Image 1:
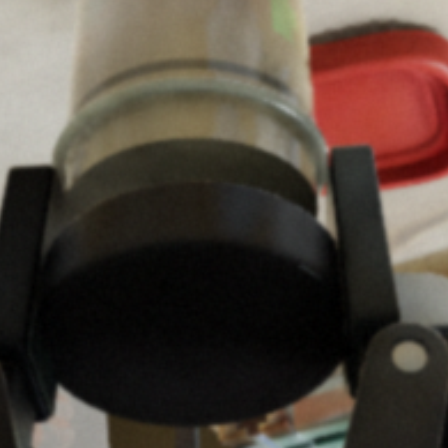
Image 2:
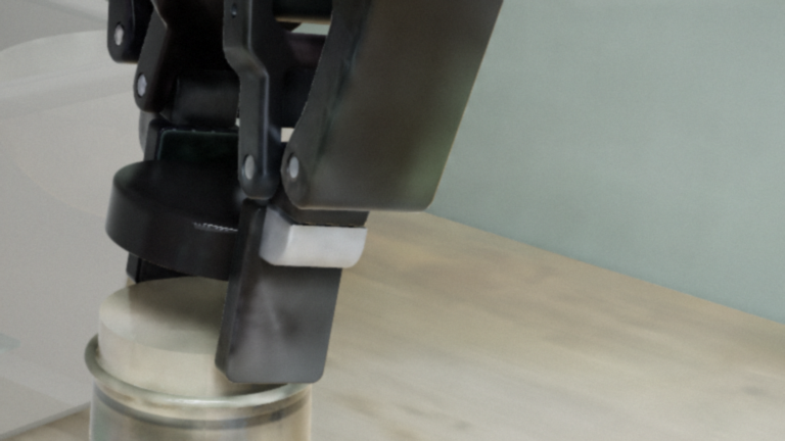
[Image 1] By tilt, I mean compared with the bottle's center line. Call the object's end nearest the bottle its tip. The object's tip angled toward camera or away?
away

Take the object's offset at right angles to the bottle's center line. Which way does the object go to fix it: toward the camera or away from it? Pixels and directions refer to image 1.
Away from the camera, 2.9 mm.

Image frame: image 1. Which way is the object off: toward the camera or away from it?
Toward the camera, 2.9 mm.

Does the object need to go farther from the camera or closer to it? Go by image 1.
Farther from the camera, by 2.9 mm.
